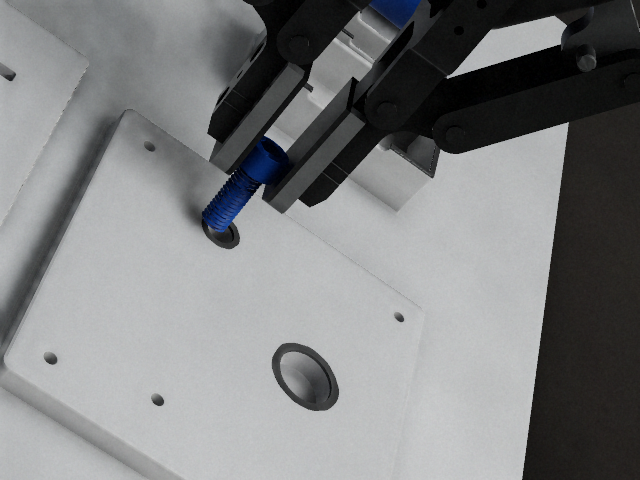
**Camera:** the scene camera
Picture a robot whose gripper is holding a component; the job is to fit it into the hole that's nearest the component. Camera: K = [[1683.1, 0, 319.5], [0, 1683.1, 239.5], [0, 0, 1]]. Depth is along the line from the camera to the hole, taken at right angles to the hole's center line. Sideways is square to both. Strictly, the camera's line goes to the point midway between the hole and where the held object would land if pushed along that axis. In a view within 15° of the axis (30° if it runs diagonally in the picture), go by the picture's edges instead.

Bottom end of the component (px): (212, 222)
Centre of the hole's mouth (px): (221, 230)
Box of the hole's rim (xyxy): [208, 217, 234, 243]
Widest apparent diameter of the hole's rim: 31 px
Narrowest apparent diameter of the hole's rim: 19 px
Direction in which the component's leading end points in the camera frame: [-0.60, 0.72, 0.36]
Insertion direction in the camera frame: [-0.57, 0.57, 0.59]
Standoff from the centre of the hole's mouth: 4.2 mm
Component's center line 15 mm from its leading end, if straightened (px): (242, 190)
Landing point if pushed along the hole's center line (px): (204, 230)
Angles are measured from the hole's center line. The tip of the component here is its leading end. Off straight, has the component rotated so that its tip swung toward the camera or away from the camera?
Toward the camera
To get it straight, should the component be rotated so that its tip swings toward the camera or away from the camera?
Away from the camera
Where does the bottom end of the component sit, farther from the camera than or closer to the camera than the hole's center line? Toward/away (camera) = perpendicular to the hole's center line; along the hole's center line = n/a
Closer
